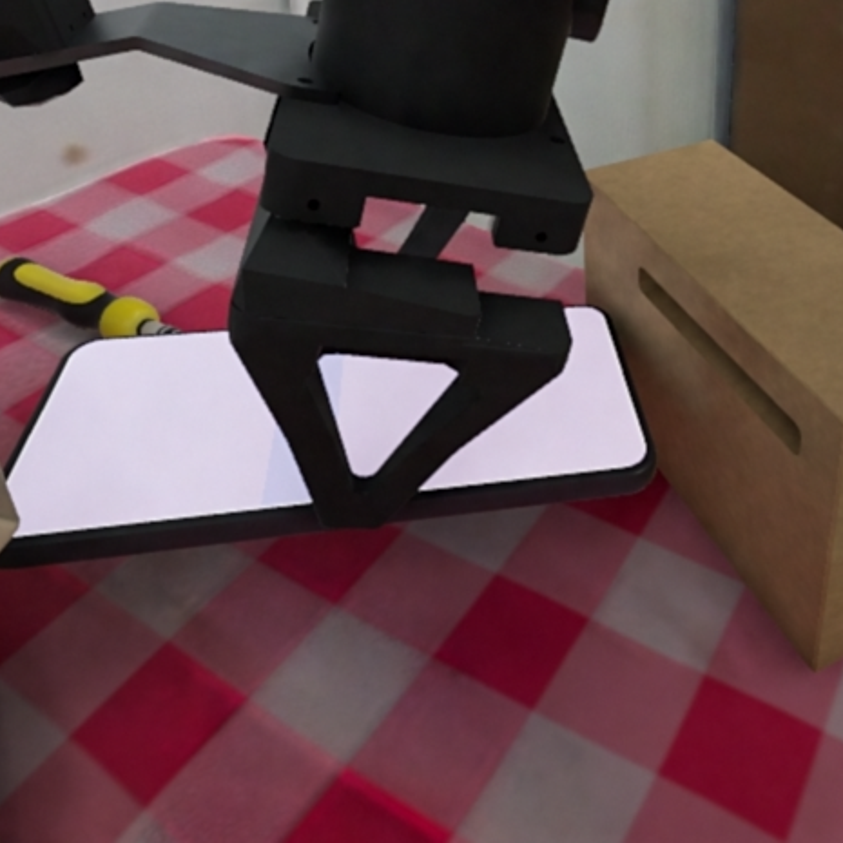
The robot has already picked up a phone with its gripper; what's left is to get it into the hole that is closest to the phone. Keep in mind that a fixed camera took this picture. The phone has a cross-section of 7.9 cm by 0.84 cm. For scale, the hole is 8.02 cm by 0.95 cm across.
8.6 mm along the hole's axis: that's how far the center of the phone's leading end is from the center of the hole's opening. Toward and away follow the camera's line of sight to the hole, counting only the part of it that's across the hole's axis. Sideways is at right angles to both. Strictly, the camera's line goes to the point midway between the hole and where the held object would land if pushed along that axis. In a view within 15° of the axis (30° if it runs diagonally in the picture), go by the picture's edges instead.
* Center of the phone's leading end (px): [632, 385]
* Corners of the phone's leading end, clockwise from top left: [610, 309], [661, 458], [659, 479], [609, 327]
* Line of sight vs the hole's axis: 64°
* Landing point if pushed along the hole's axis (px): [656, 376]
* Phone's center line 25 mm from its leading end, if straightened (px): [557, 413]
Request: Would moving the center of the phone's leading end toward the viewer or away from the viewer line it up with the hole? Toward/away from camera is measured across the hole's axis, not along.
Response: Toward
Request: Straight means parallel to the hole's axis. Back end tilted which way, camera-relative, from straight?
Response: Away from the camera.
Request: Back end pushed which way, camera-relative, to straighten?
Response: Toward the camera.
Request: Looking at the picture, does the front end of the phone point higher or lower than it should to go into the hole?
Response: lower
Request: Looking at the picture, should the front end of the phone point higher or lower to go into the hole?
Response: higher
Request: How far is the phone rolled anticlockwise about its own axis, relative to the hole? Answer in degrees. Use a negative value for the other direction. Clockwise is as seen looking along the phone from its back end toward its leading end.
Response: -1
